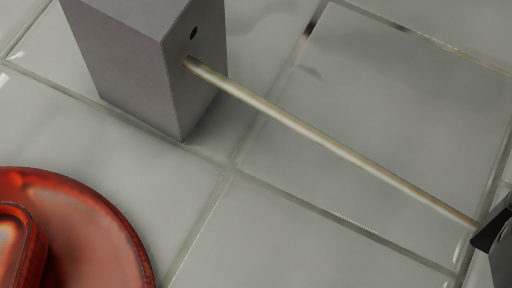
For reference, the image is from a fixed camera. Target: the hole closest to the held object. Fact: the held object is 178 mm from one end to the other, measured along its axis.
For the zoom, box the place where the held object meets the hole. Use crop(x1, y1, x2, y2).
crop(160, 10, 270, 120)
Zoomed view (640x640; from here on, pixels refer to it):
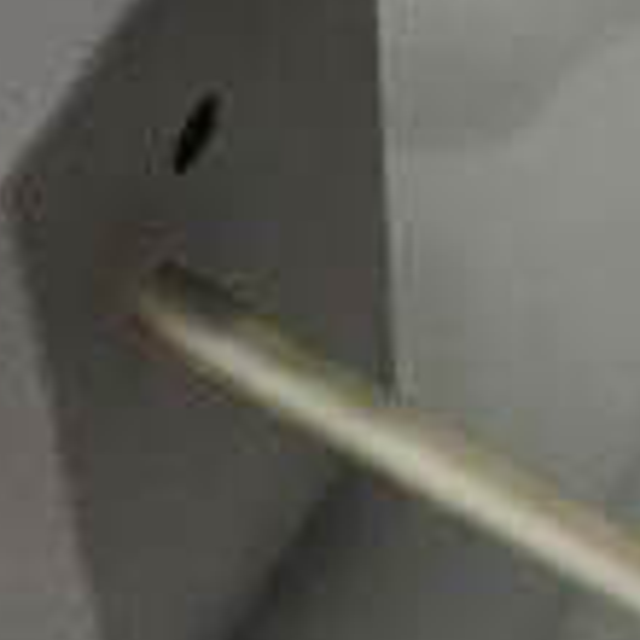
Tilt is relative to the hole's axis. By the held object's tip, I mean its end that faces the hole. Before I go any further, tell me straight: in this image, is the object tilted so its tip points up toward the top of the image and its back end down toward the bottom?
Yes
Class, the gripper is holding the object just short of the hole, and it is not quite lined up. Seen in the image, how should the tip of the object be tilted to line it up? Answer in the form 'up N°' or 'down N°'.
down 2°
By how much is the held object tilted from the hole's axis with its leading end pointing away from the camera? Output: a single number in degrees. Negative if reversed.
-4
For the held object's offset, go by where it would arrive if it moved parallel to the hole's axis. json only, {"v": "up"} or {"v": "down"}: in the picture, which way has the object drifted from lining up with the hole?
{"v": "down"}
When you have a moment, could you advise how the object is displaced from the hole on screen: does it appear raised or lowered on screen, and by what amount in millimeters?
Lowered, 10 mm
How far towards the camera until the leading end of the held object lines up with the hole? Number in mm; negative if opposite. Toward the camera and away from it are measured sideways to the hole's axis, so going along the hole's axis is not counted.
-2
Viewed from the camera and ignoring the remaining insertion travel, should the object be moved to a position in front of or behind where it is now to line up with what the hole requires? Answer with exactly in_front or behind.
behind
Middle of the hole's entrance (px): [195, 135]
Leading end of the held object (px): [149, 294]
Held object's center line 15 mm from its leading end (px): [364, 418]
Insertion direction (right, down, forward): [-0.87, -0.47, 0.17]
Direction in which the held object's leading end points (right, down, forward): [-0.86, -0.50, 0.11]
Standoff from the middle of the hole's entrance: 3 mm
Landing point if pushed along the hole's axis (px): [110, 273]
